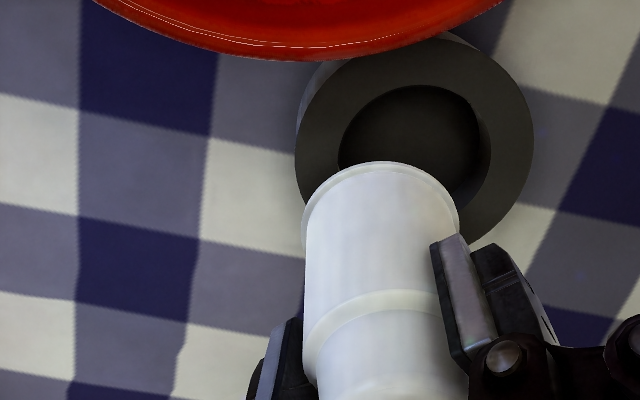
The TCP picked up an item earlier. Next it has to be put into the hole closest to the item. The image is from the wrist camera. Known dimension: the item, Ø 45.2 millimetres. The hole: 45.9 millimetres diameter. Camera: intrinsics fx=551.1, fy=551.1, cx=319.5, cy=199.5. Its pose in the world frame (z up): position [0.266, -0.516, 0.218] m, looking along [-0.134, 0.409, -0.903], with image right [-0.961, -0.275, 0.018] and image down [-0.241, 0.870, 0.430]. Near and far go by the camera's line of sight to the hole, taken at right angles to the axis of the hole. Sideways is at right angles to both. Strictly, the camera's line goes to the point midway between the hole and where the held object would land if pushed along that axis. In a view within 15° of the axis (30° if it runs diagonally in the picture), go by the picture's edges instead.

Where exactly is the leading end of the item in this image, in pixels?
(378, 229)
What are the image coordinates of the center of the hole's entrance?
(414, 160)
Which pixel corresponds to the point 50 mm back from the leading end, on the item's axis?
(395, 358)
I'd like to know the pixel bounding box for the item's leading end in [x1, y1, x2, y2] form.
[301, 159, 457, 289]
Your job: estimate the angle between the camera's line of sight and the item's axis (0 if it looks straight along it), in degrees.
34°
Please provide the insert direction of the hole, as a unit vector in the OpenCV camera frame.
[-0.02, -0.43, 0.90]
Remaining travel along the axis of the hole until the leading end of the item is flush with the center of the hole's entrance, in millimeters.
13 mm
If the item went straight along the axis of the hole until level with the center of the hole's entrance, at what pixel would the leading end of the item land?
(374, 209)
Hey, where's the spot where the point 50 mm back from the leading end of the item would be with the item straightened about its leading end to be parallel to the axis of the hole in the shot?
(406, 343)
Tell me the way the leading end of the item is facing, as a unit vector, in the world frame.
[-0.02, -0.09, -1.00]
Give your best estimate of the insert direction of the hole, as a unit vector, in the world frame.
[0.00, 0.00, -1.00]
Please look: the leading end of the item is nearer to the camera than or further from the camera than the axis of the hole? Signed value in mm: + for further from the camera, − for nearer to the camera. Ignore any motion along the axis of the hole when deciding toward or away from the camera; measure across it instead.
+11
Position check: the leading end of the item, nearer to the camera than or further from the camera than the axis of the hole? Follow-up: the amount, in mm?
further, 11 mm
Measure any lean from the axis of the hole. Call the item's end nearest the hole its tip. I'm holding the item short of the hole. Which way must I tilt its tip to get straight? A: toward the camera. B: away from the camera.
B
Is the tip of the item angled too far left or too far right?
Too far right
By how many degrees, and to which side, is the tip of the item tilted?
4° to the right
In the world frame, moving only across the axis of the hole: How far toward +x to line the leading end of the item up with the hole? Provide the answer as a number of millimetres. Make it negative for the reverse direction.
-6
